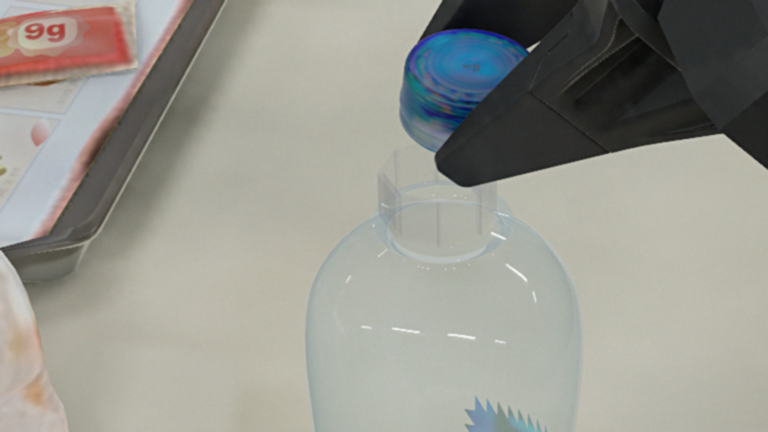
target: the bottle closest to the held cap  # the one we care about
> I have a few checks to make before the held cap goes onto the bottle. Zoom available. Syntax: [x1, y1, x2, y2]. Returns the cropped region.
[360, 0, 640, 280]
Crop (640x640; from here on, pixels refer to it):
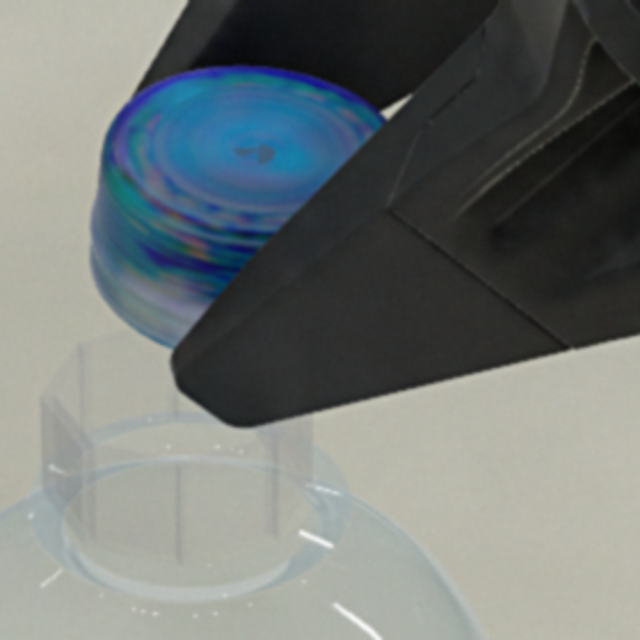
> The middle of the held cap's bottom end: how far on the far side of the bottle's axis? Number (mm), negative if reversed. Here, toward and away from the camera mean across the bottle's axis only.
15
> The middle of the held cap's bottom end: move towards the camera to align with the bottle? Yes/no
yes
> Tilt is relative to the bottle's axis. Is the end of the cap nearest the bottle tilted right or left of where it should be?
left
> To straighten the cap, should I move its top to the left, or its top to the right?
Top to the left
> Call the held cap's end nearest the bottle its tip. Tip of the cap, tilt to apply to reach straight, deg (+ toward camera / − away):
5.2°
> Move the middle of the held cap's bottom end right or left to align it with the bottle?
left
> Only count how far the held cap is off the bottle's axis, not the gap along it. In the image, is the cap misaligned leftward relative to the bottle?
No
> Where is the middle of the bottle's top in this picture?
(176, 391)
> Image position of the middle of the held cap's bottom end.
(244, 271)
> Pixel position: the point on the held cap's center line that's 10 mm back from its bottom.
(253, 193)
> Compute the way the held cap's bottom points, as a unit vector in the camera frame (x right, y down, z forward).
[-0.06, 0.77, 0.64]
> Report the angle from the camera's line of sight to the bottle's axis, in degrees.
56.5
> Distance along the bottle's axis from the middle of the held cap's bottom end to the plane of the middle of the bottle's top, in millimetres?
5 mm
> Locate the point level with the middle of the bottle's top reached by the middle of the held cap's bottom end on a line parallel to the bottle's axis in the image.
(244, 311)
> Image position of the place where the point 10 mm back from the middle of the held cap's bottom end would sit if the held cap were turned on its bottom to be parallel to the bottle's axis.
(244, 188)
